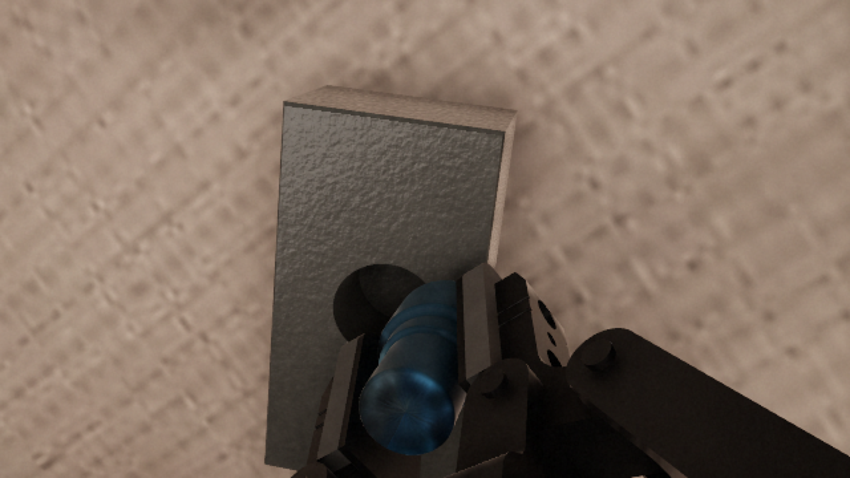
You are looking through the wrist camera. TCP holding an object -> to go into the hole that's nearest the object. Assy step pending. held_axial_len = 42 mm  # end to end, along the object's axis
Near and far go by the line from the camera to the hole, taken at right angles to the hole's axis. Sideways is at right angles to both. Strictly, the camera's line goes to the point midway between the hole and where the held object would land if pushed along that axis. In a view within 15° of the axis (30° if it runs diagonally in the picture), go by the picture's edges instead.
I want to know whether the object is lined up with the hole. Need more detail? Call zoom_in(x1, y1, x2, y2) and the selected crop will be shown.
zoom_in(180, 8, 650, 478)
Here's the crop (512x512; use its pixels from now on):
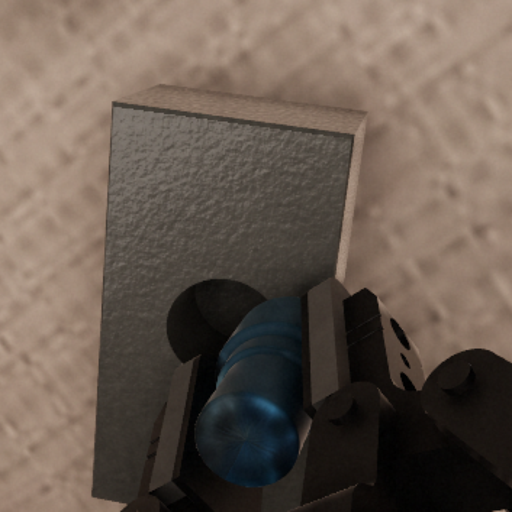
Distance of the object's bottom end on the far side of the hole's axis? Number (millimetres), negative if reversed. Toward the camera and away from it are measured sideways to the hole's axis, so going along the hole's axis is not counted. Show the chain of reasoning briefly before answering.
Leading end at [294, 349], hole at [223, 331]
Gap along the axis ≈ 11.5 mm
Pushed straight in, it lands at [302, 329]
Its miss has a component of 38.0 px towards the camera
Scale that way ≈ 4.14 px/mm
Offset = 38.0 / 4.14 = 9.2 mm
Answer: -9.2
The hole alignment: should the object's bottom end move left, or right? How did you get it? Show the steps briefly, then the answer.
Leading end at [294, 349], hole at [223, 331]
Gap along the axis ≈ 11.5 mm
Pushed straight in, it lands at [302, 329]
Its miss has a component of 69.1 px right
Scale that way ≈ 4.53 px/mm
Offset = 69.1 / 4.53 = 15.3 mm
Answer: left
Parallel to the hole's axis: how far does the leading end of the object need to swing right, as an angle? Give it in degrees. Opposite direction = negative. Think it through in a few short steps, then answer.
Leading end at [294, 349]
30 mm back along its center line: [266, 411]
If it were straight, that would be at [268, 415]
The difference has a component of 3.7 px left
At about 5.72 px/mm, that's 3.7 / 5.72 = 0.6 mm
Its rear end leans asin(0.6 / 30) = 1° that way, so its leading end points right
Answer: -1
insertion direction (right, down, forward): [0.18, -0.28, 0.94]
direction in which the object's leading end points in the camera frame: [0.19, -0.26, 0.95]
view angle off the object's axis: 23°
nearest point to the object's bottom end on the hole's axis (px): [211, 351]
